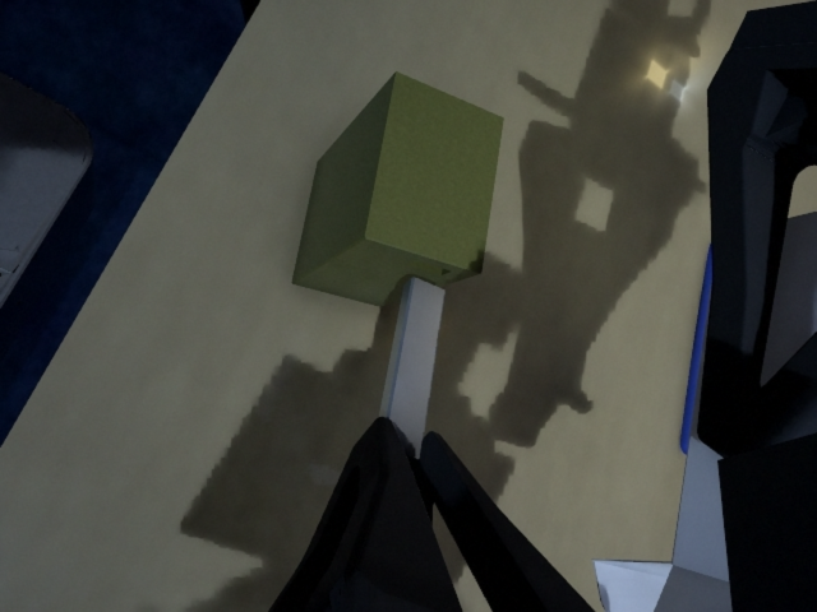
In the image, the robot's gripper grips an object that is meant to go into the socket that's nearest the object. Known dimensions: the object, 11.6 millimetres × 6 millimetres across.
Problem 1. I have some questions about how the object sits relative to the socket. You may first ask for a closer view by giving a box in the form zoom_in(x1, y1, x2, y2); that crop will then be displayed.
zoom_in(340, 200, 550, 410)
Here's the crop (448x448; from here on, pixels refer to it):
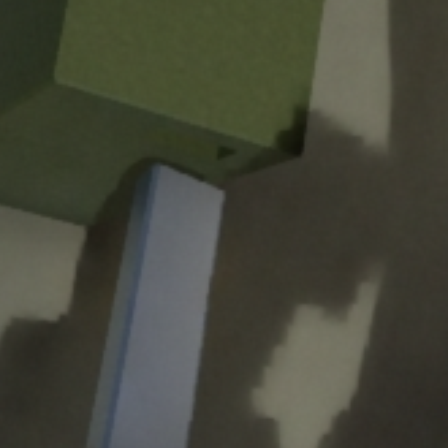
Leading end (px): (182, 186)
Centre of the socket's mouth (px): (189, 144)
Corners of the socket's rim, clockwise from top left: (139, 137), (161, 127), (240, 151), (216, 160)
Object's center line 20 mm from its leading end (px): (161, 308)
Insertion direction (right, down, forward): [0.16, -0.96, 0.22]
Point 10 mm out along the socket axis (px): (178, 210)
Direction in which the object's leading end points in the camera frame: [0.15, -0.84, 0.52]
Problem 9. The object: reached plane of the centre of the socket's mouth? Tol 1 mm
No
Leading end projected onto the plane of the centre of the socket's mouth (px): (189, 143)
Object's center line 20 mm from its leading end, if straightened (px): (159, 323)
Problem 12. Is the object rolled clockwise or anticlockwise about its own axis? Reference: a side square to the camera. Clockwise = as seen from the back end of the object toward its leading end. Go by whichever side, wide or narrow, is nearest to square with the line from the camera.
Clockwise
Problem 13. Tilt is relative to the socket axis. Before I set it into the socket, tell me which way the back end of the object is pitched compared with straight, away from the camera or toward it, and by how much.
Toward the camera by 19°
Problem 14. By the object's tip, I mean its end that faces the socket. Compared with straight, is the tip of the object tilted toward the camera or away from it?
The tip is tilted 19° away from the camera.
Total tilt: 19°
